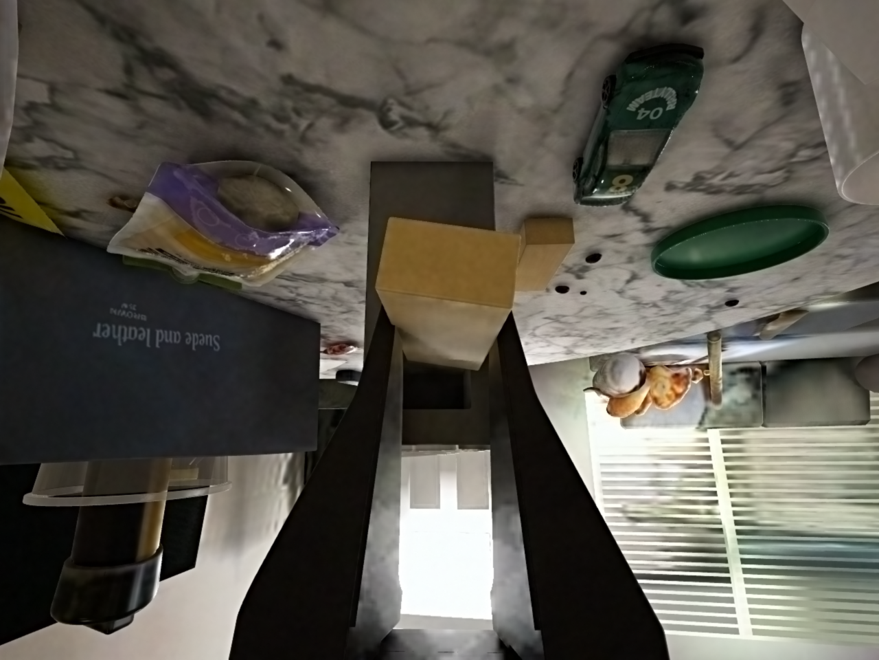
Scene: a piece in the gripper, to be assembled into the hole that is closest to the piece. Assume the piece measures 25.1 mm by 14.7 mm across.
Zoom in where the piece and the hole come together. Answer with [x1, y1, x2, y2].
[290, 200, 540, 450]
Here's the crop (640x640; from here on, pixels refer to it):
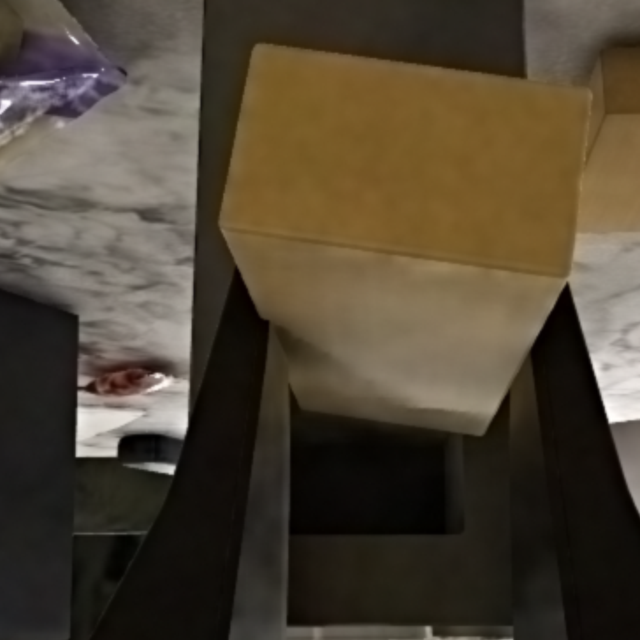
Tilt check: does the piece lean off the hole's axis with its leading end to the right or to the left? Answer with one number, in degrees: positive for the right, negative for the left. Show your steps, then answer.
Leading end at [399, 370]
50 mm back along its center line: [403, 258]
If it were straight, that would be at [414, 257]
The difference has a component of 10.7 px to the left
At about 10.85 px/mm, that's 10.7 / 10.85 = 1.0 mm
Its tail end leans asin(1.0 / 50) = 1° that way, so its leading end points to the right
So: 1
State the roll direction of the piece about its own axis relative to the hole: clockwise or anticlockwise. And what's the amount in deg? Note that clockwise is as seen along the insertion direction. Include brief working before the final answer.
Across its leading end, its midline runs from [308, 357] to [491, 384]
Matched to the hole, that would run from [306, 371] to [491, 370]
So it's rolled about 9° clockwise
So: 9° clockwise
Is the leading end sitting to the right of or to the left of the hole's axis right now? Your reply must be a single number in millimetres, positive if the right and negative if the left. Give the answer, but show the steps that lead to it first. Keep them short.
Leading end at [399, 370], hole at [363, 470]
Gap along the axis ≈ 9.6 mm
Pushed straight in, it lands at [397, 384]
Its miss has a component of 34.1 px to the right
Scale that way ≈ 7.02 px/mm
Offset = 34.1 / 7.02 = 4.9 mm
So: 4.9
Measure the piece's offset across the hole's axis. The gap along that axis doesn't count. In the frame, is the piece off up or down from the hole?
up
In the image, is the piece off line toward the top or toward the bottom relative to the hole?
Toward the top
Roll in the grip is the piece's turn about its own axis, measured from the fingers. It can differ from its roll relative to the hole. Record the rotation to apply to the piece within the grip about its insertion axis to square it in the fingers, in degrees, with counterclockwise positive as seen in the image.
+8°
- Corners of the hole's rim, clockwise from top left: [264, 408], [462, 407], [464, 534], [261, 535]
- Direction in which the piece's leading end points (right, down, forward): [0.01, 0.24, 0.97]
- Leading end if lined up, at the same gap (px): [363, 461]
